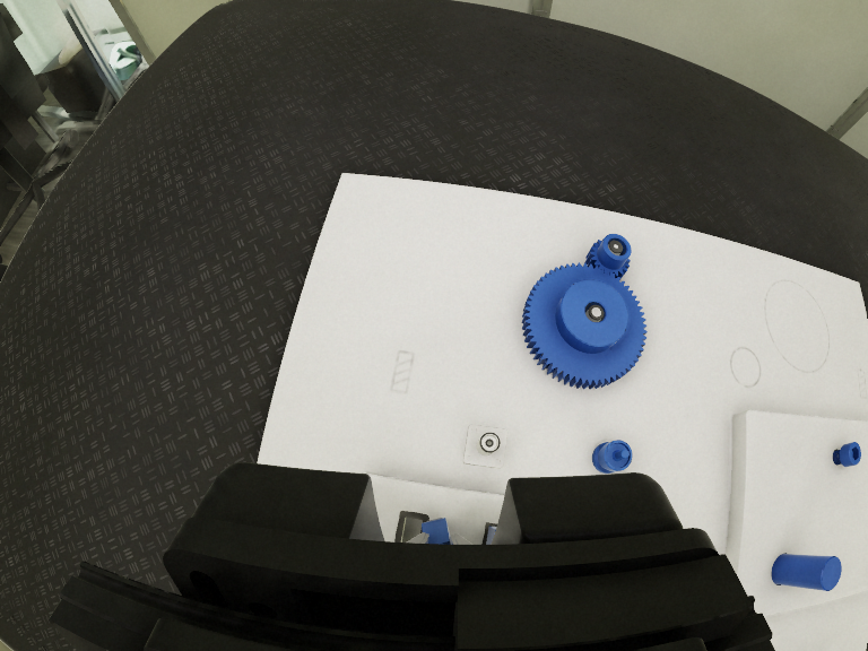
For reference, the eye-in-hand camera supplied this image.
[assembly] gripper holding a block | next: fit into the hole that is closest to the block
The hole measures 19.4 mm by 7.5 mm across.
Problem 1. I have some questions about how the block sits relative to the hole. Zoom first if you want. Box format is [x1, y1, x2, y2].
[370, 470, 510, 610]
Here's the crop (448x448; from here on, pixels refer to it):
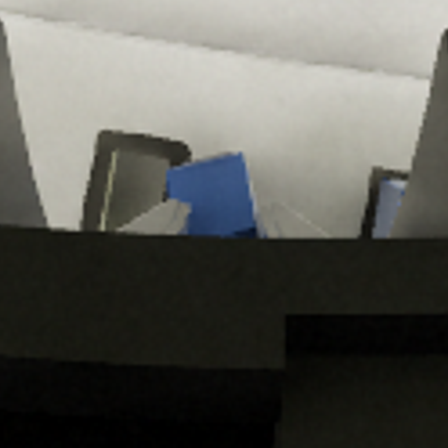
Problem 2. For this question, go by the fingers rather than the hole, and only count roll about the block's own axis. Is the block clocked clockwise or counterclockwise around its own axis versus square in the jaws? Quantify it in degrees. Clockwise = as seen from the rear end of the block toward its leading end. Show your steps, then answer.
Across its leading end, its midline runs from x=199, y=228 to x=250, y=217
Square in the fingers, that would run from x=198, y=222 to x=250, y=223
So it's rolled about 15° counterclockwise
=> Counterclockwise, 15 degrees
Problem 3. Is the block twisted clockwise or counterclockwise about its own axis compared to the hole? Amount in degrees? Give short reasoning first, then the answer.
Across its leading end, its midline runs from x=199, y=228 to x=250, y=217
Matched to the hole, that would run from x=199, y=219 to x=250, y=226
So it's rolled about 23° counterclockwise
=> Counterclockwise, 23 degrees
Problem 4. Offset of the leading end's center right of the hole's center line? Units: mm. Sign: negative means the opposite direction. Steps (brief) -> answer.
Leading end at x=224, y=223, hole at x=129, y=225
Gap along the axis ≈ 1.3 mm
Pushed straight in, it lands at x=224, y=222
Its miss has a component of 95.4 px right
Scale that way ≈ 7.85 px/mm
Offset = 95.4 / 7.85 = 12.2 mm
=> 12.2
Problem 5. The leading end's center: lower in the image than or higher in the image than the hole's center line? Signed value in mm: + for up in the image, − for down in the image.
0.6
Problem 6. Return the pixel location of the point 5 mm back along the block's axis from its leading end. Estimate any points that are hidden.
x=225, y=232
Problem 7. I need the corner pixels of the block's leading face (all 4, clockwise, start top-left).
x=182, y=162, x=232, y=150, x=267, y=282, x=216, y=293
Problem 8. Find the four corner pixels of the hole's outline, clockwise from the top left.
x=112, y=148, x=170, y=158, x=146, y=302, x=87, y=291
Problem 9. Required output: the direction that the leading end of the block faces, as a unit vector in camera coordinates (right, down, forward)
[0.01, 0.25, 0.97]
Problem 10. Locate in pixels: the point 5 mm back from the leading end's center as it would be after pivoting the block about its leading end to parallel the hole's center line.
x=225, y=227
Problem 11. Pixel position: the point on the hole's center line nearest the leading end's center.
x=128, y=227
